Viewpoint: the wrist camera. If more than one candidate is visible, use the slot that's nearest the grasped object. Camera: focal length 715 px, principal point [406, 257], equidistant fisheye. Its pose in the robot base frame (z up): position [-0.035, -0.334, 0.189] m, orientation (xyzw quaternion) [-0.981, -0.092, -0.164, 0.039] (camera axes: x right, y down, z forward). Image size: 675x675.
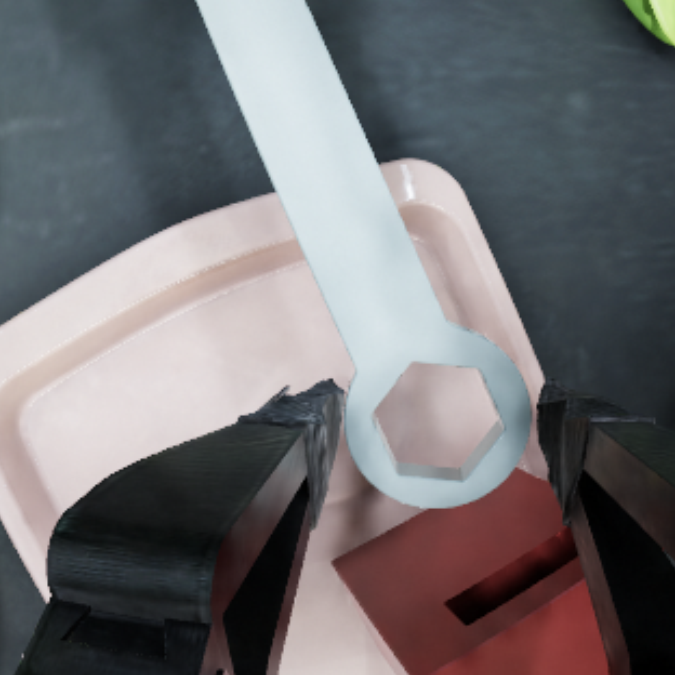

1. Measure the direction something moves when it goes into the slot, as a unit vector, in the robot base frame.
[0.56, -0.83, 0.00]

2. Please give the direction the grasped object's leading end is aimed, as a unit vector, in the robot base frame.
[0.56, -0.82, 0.06]

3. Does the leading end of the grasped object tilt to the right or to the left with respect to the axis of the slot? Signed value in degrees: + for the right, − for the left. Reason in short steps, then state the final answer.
Leading end at [472, 493]
50 mm back along its center line: [374, 276]
If it were straight, that would be at [379, 275]
The difference has a component of 5.1 px to the left
At about 5.07 px/mm, that's 5.1 / 5.07 = 1.0 mm
Its tail end leans asin(1.0 / 50) = 1° that way, so its leading end points to the right
So: 1

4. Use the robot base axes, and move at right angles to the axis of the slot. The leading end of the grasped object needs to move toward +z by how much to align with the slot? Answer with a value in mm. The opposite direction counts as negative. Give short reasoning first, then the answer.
Move to the right ≈ 3.8 mm, along [0.79, 0.54, 0.29]
Move away from the viewer ≈ 0.0 mm, along [0.24, 0.16, -0.96]
z: 3.8 × 0.29 + 0.0 × -0.96 = 1.1 mm
So: 1.1

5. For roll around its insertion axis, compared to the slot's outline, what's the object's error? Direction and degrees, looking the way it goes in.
Clockwise 17°

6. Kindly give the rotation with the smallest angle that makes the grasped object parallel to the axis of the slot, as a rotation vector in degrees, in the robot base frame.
[3, 2, 0]

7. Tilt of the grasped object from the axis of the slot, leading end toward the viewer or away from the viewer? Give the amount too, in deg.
Toward, 3°

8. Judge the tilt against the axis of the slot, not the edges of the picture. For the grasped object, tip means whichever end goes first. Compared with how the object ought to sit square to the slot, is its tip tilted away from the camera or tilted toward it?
Toward it
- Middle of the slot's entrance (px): [525, 571]
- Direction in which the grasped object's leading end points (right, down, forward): [0.41, 0.91, 0.03]

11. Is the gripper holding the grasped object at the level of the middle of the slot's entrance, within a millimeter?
No
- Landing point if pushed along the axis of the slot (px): [509, 577]
